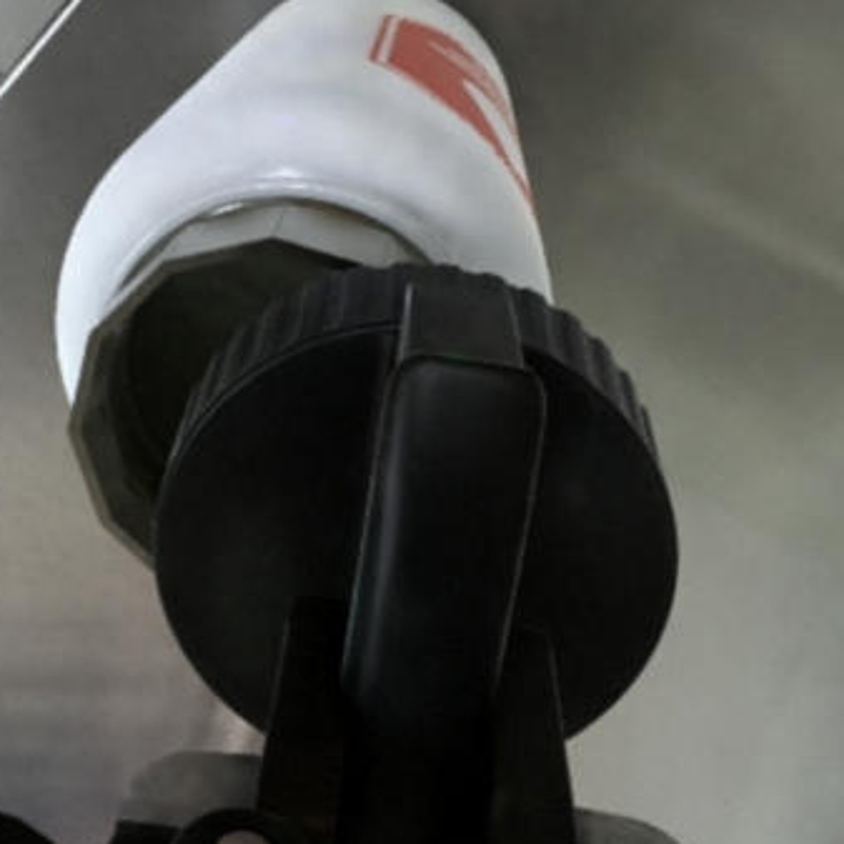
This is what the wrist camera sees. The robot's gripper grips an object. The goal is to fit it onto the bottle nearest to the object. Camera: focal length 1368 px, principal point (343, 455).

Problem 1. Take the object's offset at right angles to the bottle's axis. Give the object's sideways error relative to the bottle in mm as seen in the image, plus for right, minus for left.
+22 mm
